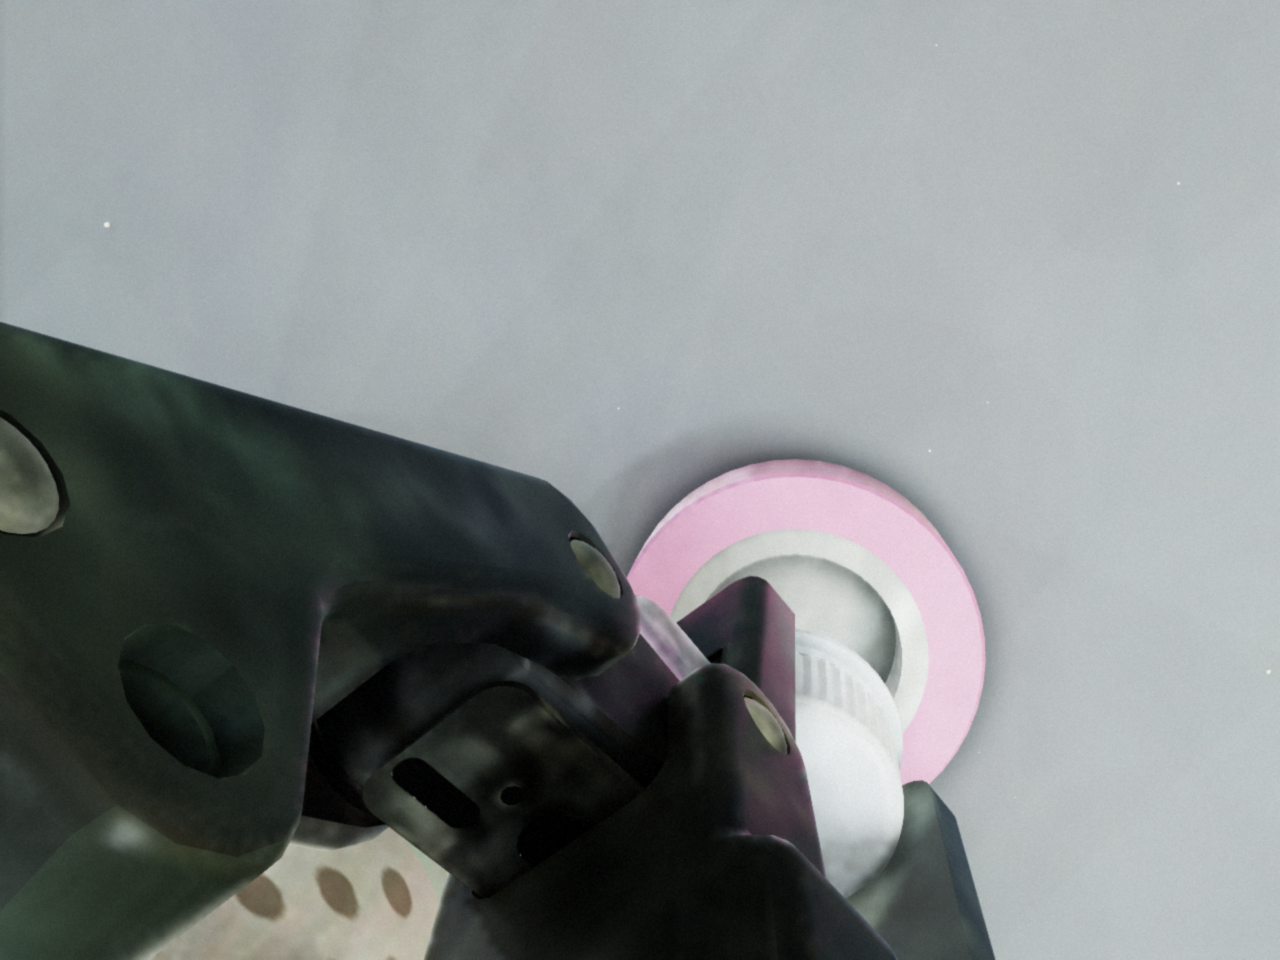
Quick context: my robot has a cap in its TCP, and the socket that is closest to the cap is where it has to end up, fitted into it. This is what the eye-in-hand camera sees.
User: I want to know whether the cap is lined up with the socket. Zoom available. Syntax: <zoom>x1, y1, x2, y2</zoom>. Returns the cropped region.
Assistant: <zoom>570, 470, 1030, 930</zoom>
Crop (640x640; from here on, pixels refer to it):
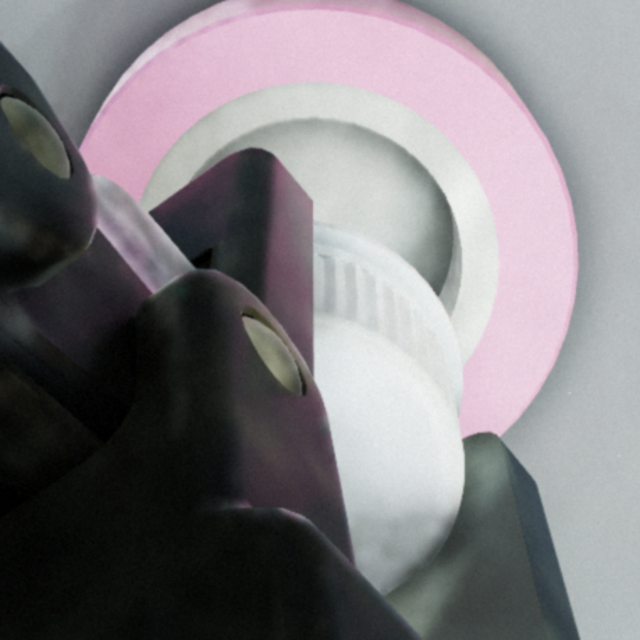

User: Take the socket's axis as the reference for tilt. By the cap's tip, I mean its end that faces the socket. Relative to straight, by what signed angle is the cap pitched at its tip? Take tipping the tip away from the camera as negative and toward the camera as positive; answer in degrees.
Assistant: +7°

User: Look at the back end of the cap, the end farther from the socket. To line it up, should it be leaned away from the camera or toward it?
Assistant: Toward it

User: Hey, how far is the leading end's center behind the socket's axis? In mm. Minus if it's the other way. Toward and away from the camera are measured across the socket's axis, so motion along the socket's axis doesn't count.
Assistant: 0.2
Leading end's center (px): [290, 373]
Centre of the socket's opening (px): [312, 261]
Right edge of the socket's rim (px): [462, 261]
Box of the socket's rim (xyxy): [166, 118, 461, 402]
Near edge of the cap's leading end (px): [287, 216]
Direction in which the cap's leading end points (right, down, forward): [0.11, -0.26, 0.96]
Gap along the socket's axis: 32.4 mm
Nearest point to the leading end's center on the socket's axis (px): [316, 371]
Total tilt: 7°
